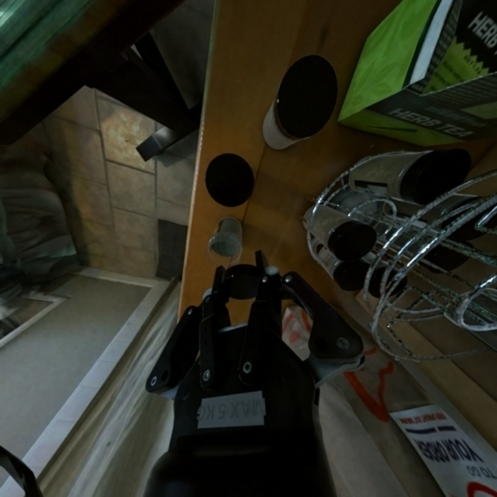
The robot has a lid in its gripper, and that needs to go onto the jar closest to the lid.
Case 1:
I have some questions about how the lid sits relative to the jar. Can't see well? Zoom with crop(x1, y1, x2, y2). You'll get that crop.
crop(180, 200, 300, 320)
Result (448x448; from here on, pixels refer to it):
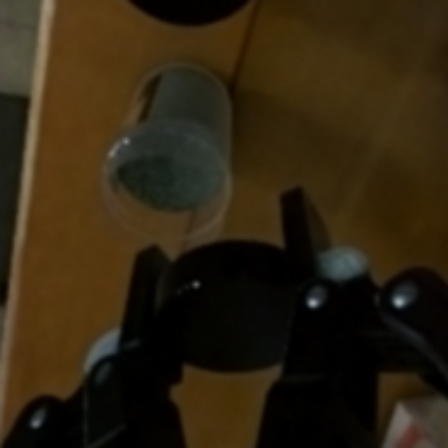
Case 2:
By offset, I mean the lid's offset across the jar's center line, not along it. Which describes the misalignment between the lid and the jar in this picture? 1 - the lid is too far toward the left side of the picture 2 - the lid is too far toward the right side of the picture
2
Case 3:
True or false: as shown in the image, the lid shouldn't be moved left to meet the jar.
False
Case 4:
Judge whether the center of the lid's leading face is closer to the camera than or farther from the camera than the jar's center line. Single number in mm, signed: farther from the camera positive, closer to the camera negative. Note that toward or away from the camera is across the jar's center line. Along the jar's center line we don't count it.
8.0
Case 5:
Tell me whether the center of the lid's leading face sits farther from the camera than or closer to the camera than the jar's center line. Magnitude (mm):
Farther, 8.0 mm
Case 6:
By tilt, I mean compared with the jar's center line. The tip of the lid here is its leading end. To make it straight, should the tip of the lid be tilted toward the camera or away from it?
The tip should be tilted 11° away from the camera.
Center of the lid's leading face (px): (236, 292)
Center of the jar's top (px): (166, 189)
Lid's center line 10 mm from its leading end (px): (237, 322)
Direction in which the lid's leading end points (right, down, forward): [-0.05, -0.65, 0.76]
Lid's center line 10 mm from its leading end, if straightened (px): (236, 317)
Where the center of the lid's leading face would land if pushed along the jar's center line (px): (235, 215)
